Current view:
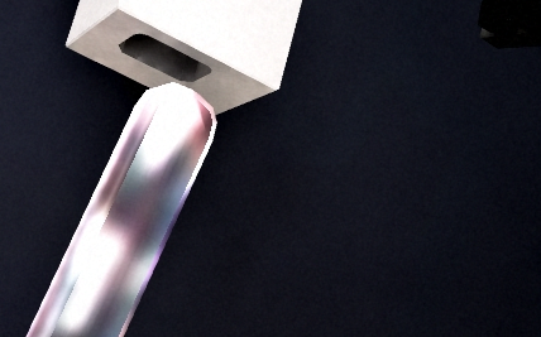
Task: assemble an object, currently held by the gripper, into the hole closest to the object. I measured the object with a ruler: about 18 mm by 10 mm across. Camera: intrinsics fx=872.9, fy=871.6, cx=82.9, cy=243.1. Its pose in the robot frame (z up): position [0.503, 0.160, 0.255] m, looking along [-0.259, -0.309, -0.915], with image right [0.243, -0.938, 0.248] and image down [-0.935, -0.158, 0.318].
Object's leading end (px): (188, 92)
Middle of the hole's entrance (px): (164, 59)
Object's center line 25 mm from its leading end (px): (142, 191)
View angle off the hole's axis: 64°
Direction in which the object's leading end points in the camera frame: [0.42, -0.90, 0.14]
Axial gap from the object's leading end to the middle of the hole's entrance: 9.8 mm
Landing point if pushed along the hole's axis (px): (199, 54)
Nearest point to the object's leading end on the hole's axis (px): (153, 96)

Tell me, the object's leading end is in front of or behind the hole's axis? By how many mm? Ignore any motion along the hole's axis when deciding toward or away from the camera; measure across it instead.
7.2 mm in front

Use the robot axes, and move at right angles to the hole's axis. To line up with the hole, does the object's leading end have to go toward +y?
Yes

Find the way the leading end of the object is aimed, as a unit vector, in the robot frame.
[0.90, -0.30, -0.31]

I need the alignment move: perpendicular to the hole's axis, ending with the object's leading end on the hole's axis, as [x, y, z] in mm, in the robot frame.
[-3.2, 4.5, -8.6]

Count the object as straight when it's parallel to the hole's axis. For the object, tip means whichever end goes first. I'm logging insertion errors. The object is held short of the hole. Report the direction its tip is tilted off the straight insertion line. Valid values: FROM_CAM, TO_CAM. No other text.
TO_CAM

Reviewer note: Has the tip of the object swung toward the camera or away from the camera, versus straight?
The tip has swung 4° toward the camera.

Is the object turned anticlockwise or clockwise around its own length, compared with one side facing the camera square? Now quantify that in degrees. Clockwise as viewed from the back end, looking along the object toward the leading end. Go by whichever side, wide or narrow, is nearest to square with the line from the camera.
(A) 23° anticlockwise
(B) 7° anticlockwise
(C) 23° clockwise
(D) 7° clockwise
C
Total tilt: 9°
